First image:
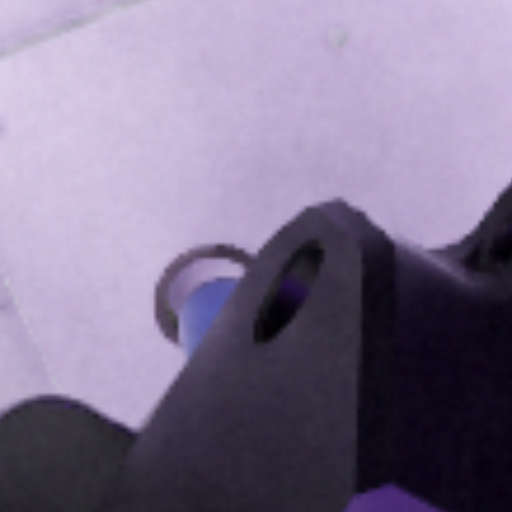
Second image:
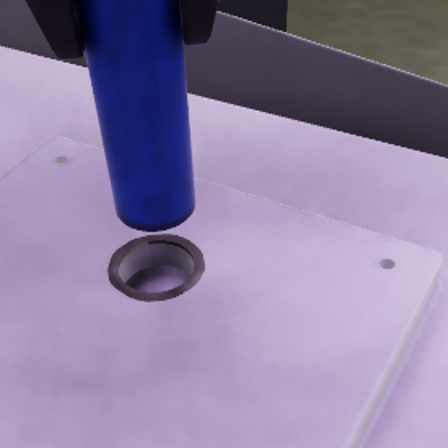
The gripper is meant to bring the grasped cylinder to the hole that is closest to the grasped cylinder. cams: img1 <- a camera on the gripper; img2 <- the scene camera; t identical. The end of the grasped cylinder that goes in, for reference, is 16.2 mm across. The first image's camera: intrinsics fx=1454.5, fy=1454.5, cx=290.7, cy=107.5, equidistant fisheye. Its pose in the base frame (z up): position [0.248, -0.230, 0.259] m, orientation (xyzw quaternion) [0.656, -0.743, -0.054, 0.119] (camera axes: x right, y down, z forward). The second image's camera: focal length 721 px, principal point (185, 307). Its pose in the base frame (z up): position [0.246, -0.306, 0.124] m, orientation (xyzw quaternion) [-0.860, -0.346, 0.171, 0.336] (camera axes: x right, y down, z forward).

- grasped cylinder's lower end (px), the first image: (226, 322)
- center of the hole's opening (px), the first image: (214, 302)
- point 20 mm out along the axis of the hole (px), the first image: (220, 346)
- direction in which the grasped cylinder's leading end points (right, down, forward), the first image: [-0.15, -0.19, 0.97]
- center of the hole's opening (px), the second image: (156, 265)
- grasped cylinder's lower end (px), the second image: (155, 205)
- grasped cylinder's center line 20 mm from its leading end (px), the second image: (144, 122)
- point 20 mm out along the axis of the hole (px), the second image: (147, 193)
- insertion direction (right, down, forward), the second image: [0.06, 0.69, 0.72]
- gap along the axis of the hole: 19.7 mm
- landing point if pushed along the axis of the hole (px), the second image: (163, 276)
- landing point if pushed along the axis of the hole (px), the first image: (219, 280)
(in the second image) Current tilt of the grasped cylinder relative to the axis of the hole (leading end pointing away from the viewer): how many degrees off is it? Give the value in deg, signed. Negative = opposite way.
4
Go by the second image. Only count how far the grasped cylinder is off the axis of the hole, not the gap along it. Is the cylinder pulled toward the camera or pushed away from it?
pulled
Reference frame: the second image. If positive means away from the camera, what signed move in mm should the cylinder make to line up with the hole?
+4.0 mm
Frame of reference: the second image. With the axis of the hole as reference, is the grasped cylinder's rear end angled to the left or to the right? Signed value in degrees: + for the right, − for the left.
-1
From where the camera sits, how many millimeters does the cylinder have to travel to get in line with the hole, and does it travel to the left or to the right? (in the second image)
1.4 mm, to the left
